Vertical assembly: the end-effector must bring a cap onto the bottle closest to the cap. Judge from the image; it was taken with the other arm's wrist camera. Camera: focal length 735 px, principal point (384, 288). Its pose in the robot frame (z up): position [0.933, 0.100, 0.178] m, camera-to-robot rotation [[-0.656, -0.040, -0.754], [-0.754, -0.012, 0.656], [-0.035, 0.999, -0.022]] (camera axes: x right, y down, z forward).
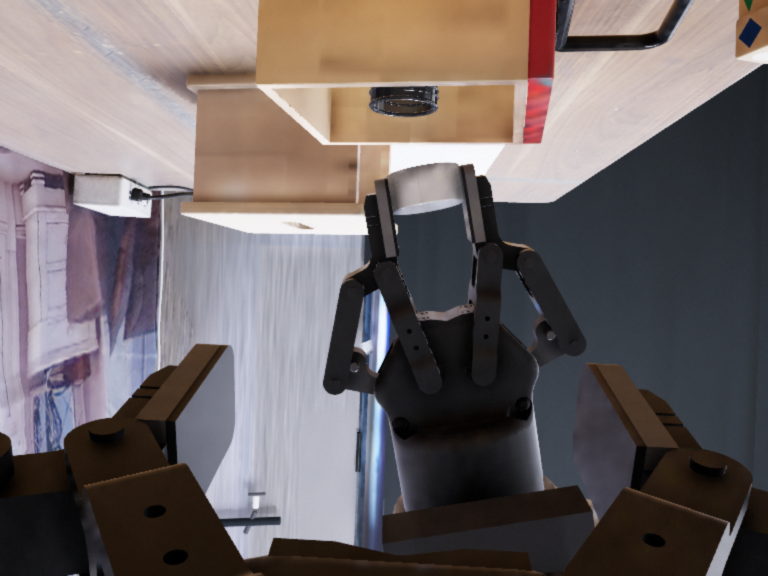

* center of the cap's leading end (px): (421, 171)
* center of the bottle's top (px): (403, 108)
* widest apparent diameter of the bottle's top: 69 px
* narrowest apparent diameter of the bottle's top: 19 px
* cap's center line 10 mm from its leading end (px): (425, 191)
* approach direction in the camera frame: [0.03, -1.00, 0.02]
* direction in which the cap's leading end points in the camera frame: [-0.16, -0.99, 0.02]
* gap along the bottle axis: 25.5 mm
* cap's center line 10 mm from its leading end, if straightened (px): (421, 191)
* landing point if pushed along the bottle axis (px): (423, 120)
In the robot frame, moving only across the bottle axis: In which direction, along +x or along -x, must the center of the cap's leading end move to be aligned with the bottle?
+x
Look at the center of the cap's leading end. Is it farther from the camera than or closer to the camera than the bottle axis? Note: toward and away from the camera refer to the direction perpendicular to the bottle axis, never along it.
farther
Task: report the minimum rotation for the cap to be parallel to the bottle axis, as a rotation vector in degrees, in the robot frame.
[-9, 8, 0]
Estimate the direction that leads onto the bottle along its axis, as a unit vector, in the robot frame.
[0.00, 0.00, -1.00]
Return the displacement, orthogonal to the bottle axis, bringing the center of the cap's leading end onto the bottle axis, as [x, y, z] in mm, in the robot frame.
[22.5, -5.4, 0.0]
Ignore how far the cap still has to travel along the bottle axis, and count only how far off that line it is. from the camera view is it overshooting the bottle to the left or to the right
to the right
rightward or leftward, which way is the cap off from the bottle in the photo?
rightward
